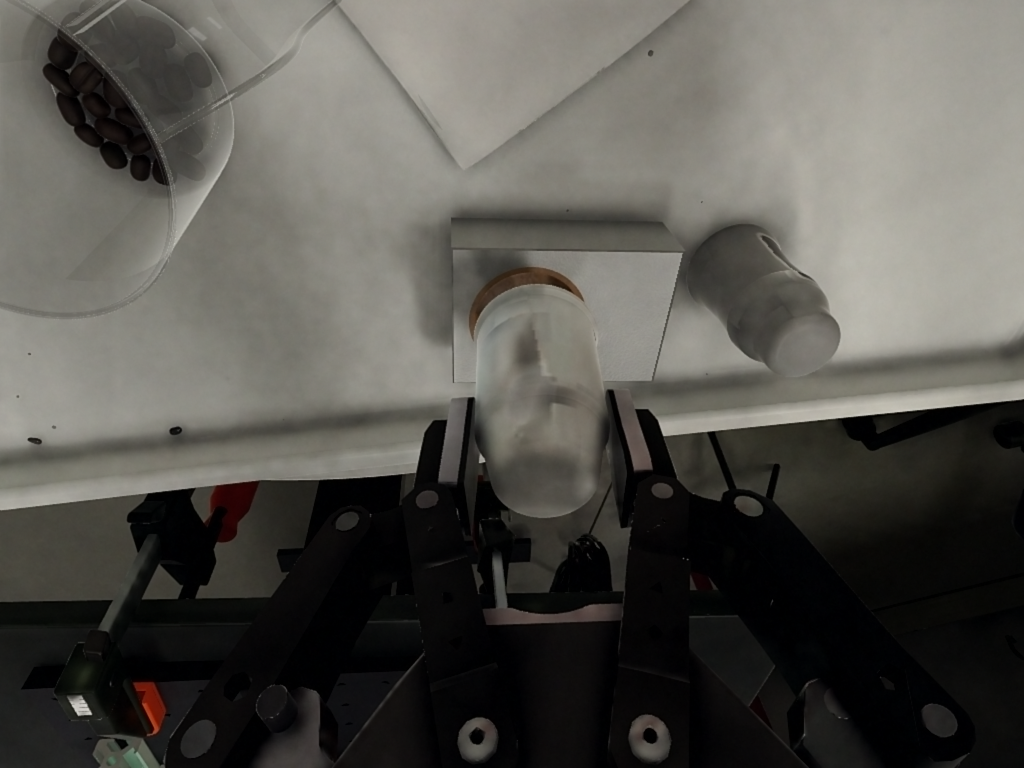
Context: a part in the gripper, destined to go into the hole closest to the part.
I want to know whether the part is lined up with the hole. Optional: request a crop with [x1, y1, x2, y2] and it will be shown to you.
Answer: [310, 130, 740, 560]
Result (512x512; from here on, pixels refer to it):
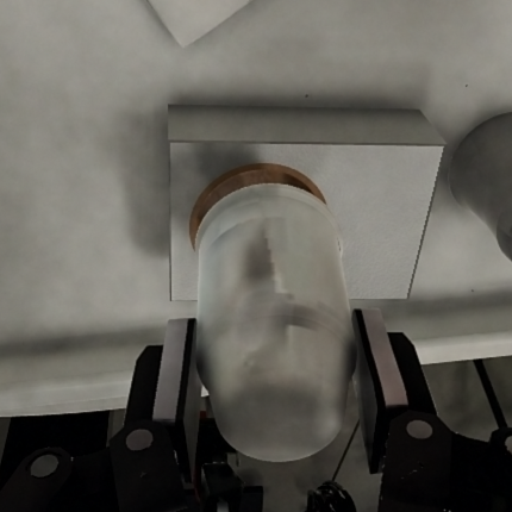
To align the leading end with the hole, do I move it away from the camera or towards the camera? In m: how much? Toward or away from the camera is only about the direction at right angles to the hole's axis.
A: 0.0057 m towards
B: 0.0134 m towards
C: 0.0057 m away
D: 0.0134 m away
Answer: D
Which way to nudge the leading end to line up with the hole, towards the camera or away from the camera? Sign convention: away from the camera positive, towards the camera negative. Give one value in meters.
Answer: +0.0134
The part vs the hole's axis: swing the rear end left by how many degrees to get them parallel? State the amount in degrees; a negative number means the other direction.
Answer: -5
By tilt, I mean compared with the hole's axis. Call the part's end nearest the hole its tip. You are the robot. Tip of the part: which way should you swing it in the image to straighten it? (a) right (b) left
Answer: b
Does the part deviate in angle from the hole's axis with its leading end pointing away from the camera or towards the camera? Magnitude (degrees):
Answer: Towards, 1 deg
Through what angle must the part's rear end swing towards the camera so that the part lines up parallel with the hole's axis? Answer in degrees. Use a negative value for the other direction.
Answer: +1
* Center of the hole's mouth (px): (259, 228)
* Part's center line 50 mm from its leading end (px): (276, 361)
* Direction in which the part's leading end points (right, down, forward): [-0.01, -0.62, 0.78]
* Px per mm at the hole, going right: 2.8
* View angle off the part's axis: 34 deg
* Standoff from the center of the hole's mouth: 0.0339 m
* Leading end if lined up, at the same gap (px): (271, 283)
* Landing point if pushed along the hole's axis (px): (256, 194)
